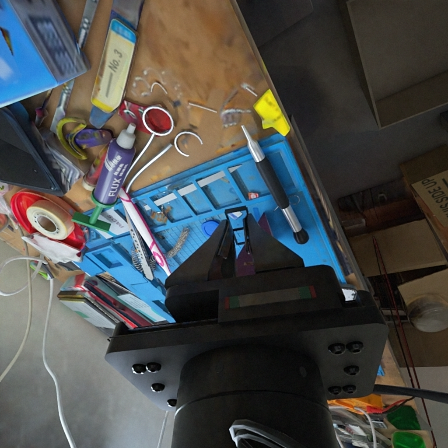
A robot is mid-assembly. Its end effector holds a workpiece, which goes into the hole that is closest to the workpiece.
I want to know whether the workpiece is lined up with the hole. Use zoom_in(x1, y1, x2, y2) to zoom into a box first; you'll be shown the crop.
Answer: zoom_in(200, 190, 300, 290)
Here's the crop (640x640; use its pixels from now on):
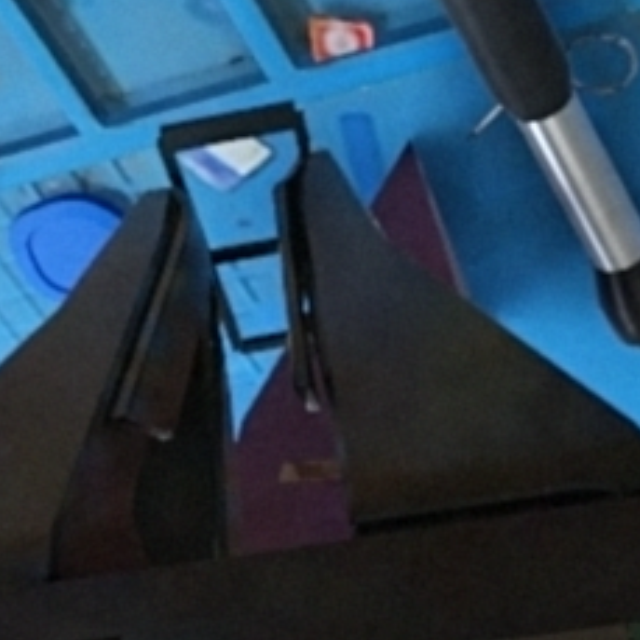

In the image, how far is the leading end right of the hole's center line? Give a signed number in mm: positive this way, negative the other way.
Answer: +0.3

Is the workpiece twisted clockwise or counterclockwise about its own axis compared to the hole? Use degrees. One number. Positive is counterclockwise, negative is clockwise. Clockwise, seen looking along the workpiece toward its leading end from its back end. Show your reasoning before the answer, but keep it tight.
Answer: Across its leading end, its midline runs from x=233, y=352 to x=353, y=331
Matched to the hole, that would run from x=234, y=343 to x=352, y=340
So it's rolled about 12° counterclockwise
Final answer: +12

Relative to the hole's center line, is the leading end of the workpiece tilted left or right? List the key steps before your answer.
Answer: Leading end at x=293, y=342
30 mm back along its center line: x=234, y=136
If it were straight, that would be at x=200, y=149
The difference has a component of 35.5 px right
At about 9.5 px/mm, that's 35.5 / 9.5 = 3.7 mm
Its back end leans asin(3.7 / 30) = 7° that way, so its leading end points left
Final answer: left

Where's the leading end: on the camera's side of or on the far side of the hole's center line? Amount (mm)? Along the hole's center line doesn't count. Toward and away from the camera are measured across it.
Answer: camera's side, 4.6 mm

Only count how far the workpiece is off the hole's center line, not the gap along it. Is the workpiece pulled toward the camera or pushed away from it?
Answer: pulled

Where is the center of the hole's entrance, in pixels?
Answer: x=350, y=468

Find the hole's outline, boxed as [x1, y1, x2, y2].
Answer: [289, 455, 413, 480]

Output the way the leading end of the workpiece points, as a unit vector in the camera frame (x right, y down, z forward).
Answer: [0.25, 0.76, 0.59]

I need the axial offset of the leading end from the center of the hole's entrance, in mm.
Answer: 27.5 mm

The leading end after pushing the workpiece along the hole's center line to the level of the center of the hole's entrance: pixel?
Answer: x=364, y=491

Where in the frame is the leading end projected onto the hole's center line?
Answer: x=279, y=320

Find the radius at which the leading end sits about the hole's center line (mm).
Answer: 4.6 mm
